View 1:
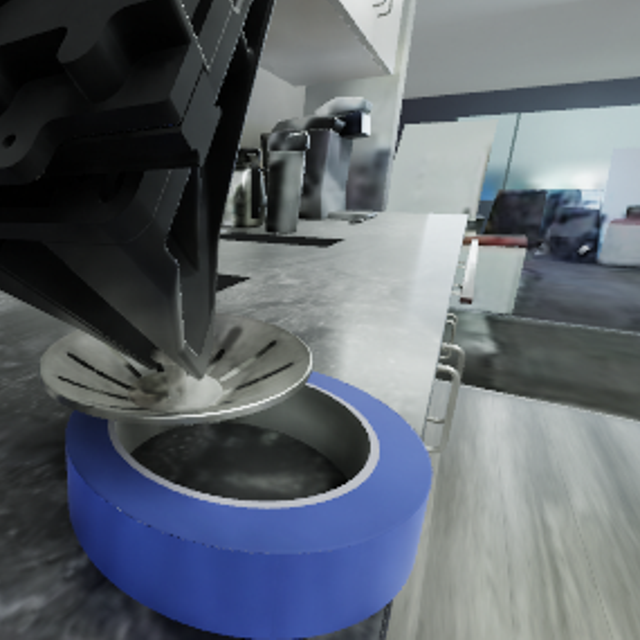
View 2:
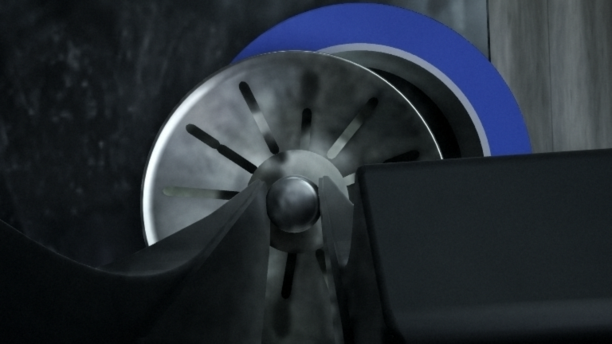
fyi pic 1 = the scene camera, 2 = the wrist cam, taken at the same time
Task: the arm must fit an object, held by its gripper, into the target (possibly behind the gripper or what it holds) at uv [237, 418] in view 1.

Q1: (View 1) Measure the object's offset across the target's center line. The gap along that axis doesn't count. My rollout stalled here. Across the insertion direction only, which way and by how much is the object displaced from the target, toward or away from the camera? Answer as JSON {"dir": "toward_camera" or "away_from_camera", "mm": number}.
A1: {"dir": "away_from_camera", "mm": 3.3}
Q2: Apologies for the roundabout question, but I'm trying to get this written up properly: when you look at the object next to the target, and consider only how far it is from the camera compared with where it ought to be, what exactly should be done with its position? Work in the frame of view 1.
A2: Move it closer to the camera
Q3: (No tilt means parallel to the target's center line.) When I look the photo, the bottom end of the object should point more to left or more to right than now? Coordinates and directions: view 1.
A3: left
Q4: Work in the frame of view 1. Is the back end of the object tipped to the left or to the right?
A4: left
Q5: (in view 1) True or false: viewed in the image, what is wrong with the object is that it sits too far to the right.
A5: False
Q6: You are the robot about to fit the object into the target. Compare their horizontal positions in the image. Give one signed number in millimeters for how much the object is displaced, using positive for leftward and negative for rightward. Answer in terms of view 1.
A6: +20.0 mm
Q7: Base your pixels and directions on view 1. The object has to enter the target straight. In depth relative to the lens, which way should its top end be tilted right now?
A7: Away from the lens
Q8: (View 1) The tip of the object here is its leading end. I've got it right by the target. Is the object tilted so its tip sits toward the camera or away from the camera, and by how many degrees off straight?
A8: Tip away from the camera, 1.7°
